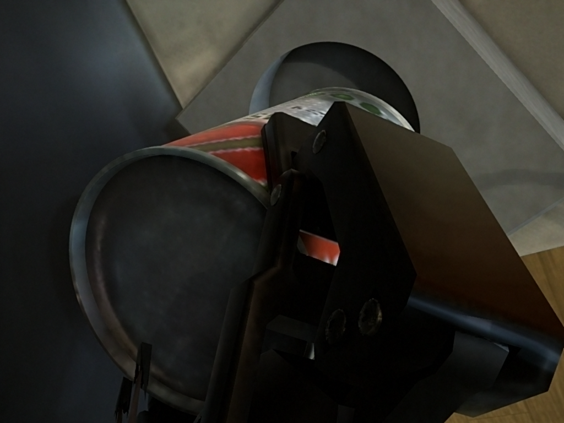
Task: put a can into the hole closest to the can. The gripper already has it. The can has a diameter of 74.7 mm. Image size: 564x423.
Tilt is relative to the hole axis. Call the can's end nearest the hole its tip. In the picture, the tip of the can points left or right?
right
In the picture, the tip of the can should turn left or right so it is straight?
left
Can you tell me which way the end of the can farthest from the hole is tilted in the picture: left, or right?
Left
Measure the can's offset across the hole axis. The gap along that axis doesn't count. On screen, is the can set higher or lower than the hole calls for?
lower
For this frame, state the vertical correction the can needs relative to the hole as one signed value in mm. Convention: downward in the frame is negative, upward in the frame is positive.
+12.6 mm
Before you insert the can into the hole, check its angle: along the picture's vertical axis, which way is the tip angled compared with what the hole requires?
Down
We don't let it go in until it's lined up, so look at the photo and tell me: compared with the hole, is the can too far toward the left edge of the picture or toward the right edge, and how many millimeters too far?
Toward the right edge, 9.9 mm
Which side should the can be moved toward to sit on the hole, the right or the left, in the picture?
left
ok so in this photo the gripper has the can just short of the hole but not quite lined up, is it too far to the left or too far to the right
too far to the right
